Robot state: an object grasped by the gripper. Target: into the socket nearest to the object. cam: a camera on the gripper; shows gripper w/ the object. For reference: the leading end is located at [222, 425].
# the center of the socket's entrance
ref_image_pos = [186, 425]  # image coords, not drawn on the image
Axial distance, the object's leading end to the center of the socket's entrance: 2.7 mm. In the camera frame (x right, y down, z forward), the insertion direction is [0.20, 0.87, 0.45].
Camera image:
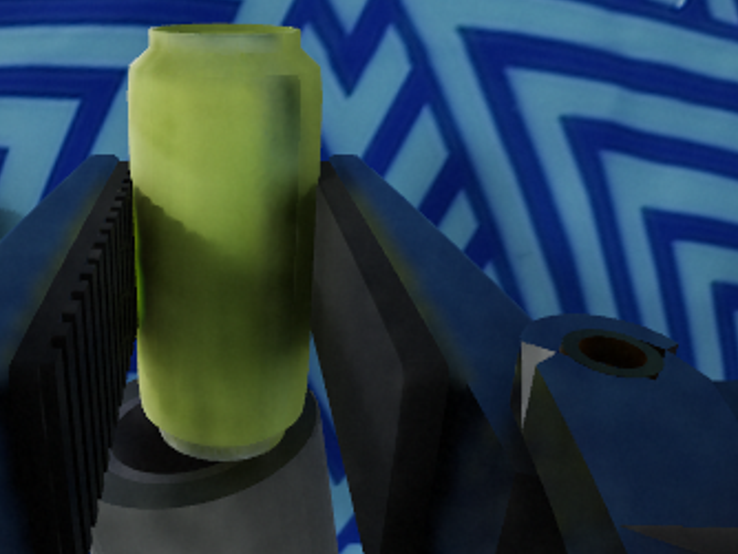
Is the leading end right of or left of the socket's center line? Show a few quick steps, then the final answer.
Leading end at [222, 425], socket at [186, 425]
Gap along the axis ≈ 2.7 mm
Pushed straight in, it lands at [225, 440]
Its miss has a component of 34.5 px right
Scale that way ≈ 6.6 px/mm
Offset = 34.5 / 6.6 = 5.2 mm
=> Right
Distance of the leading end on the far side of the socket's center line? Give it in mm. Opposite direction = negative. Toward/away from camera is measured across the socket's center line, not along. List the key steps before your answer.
Leading end at [222, 425], socket at [186, 425]
Gap along the axis ≈ 2.7 mm
Pushed straight in, it lands at [225, 440]
Its miss has a component of 22.9 px towards the camera
Scale that way ≈ 3.55 px/mm
Offset = 22.9 / 3.55 = 6.5 mm
=> -6.5
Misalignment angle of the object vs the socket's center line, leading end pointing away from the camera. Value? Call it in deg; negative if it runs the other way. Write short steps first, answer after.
If it were straight, the object would be seen about 58° from end-on
It's seen about 57° from end-on
Its back end leans 58 - 57 = 1° towards the camera, so its leading end points away from the camera
=> +1
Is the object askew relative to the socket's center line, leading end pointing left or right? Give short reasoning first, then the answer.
Leading end at [222, 425]
50 mm back along its center line: [225, 76]
If it were straight, that would be at [147, 84]
The difference has a component of 77.0 px right
At about 8.16 px/mm, that's 77.0 / 8.16 = 9.4 mm
Its back end leans asin(9.4 / 50) = 11° that way, so its leading end points left
=> Left
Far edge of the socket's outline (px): [179, 387]
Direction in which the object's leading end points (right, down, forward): [0.01, 0.89, 0.47]
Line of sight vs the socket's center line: 58°
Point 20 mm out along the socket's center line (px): [158, 310]
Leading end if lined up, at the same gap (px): [183, 411]
